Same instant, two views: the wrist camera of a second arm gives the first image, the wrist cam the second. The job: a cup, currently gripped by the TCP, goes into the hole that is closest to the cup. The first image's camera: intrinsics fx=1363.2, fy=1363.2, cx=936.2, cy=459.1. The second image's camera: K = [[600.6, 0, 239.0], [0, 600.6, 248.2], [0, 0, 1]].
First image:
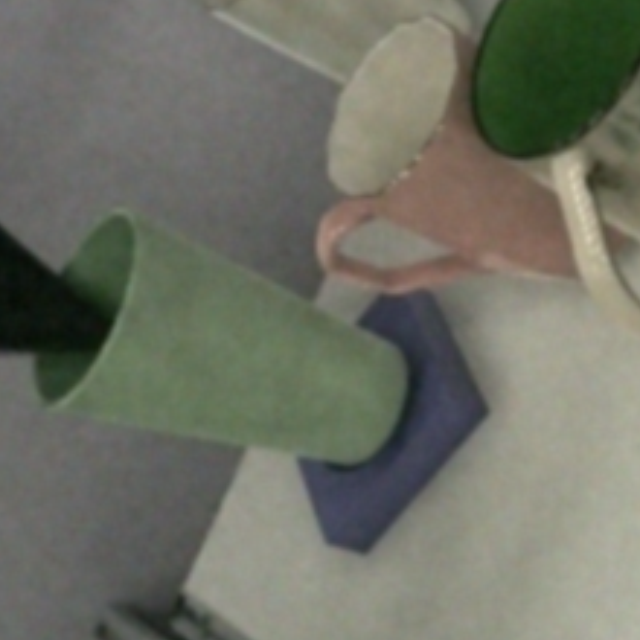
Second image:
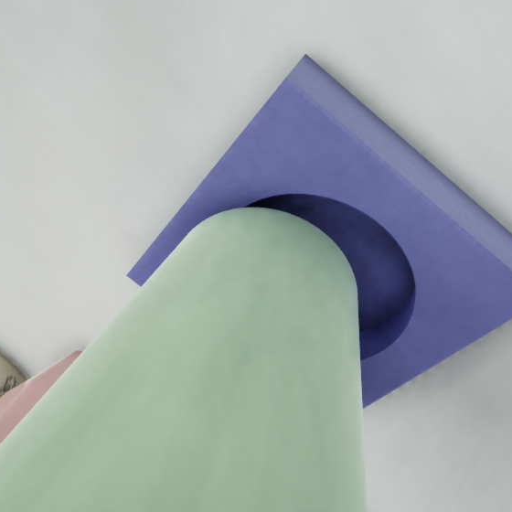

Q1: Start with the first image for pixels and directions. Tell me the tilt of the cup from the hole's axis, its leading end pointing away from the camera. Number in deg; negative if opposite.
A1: -4
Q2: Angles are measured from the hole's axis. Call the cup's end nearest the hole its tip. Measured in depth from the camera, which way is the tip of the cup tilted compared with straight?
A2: Toward the camera
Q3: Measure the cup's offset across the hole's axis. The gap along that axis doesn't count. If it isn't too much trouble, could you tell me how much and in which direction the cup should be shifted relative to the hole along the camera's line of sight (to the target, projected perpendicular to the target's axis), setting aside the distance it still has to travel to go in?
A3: 13.7 mm away from the camera
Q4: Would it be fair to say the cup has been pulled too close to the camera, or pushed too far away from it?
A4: pulled
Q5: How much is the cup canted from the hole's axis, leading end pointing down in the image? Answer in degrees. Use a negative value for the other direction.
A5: -1
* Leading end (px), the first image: (371, 404)
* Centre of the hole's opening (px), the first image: (360, 405)
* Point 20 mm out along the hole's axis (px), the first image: (324, 392)
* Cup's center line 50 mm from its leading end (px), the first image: (271, 370)
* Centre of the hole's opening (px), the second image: (307, 286)
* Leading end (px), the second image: (264, 285)
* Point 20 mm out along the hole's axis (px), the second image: (293, 324)
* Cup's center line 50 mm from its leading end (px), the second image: (224, 395)
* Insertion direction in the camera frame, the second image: [0.31, -0.53, 0.79]
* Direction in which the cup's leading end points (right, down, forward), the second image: [0.25, -0.53, 0.81]
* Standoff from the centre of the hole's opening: 3.1 mm
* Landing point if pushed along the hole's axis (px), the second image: (267, 280)
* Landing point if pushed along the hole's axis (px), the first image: (377, 407)
